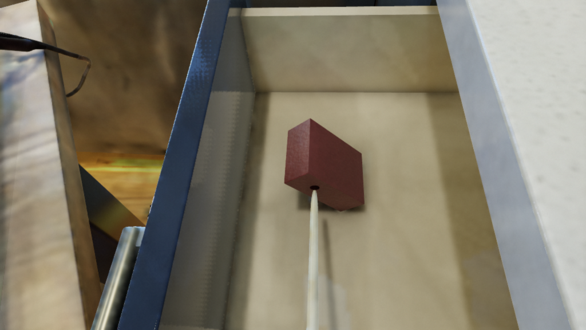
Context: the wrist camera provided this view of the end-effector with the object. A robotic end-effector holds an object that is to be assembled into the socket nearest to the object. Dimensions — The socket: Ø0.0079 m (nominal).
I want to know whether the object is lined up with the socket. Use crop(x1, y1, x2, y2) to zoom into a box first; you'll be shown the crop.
crop(270, 140, 370, 240)
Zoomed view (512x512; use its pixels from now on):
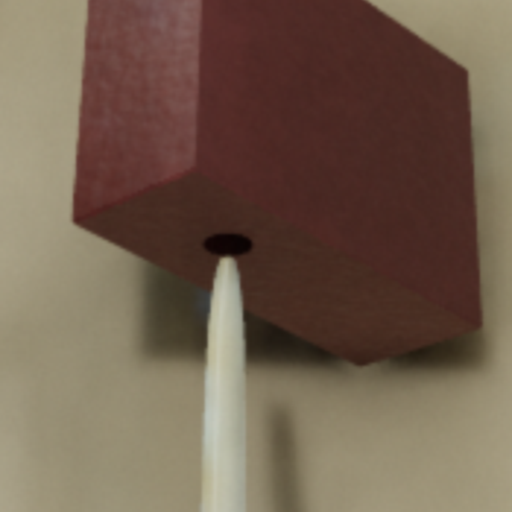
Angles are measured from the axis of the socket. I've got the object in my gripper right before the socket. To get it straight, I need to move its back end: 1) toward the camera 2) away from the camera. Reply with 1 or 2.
2
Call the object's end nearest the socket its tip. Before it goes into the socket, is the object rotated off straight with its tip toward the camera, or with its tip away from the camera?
It's rotated with its tip away from the camera.
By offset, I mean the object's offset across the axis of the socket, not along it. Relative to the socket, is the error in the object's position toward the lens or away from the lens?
Toward the lens
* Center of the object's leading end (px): [227, 260]
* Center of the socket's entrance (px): [227, 244]
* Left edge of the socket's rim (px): [202, 244]
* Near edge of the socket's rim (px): [228, 233]
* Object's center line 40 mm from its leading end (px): [223, 452]
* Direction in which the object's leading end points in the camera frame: [0.06, -0.59, 0.80]
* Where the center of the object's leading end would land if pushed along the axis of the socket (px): [228, 219]
